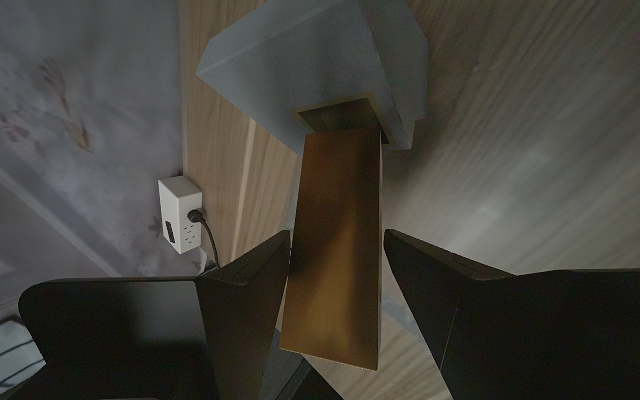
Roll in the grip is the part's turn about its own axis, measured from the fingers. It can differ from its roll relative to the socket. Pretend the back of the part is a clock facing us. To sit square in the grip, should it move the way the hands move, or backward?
It should move the way the hands move, 19°.
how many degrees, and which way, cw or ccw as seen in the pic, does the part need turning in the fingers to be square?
19° cw
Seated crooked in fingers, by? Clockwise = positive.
-19°
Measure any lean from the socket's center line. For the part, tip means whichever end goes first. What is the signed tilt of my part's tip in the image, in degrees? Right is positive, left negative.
-8°
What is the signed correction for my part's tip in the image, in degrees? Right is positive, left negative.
8°
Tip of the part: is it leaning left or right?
Left.
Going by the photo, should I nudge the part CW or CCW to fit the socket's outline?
Nudge it 14° CCW.
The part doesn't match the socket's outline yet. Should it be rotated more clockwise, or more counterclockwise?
It should be rotated more counterclockwise.
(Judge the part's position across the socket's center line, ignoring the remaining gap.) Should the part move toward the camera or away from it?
toward
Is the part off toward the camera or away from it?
away
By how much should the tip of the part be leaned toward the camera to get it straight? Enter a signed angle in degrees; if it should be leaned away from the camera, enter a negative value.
3°
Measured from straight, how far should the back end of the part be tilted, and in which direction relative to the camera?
3°, away from the camera
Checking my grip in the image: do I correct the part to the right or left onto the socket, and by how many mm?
Left, 4 mm
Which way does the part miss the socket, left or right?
right
